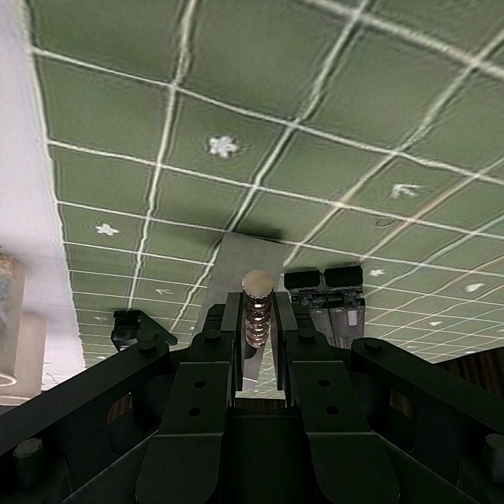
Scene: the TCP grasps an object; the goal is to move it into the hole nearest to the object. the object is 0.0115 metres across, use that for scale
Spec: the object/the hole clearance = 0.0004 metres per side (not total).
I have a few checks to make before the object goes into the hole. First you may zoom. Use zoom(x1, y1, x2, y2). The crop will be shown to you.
zoom(210, 290, 310, 390)
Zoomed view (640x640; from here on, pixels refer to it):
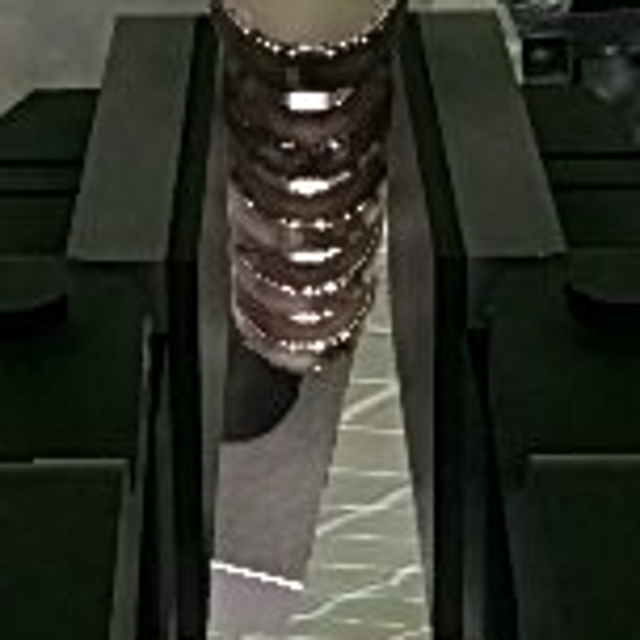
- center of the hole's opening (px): [229, 369]
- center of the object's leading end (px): [303, 328]
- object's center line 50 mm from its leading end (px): [306, 129]
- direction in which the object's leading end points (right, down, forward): [0.01, 0.47, 0.88]
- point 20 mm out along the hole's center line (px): [239, 308]
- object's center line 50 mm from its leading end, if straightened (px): [352, 140]
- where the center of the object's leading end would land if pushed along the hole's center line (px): [302, 331]

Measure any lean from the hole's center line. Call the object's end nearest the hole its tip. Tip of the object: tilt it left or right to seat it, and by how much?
Left by 3°

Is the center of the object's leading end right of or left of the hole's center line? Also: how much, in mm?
right, 6.2 mm

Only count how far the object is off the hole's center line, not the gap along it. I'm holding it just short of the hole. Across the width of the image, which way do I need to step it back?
To the left.

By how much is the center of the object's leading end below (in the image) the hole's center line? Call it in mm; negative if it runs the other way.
-3.3

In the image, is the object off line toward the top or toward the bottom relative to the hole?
Toward the top

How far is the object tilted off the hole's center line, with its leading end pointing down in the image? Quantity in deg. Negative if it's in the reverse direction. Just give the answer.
1
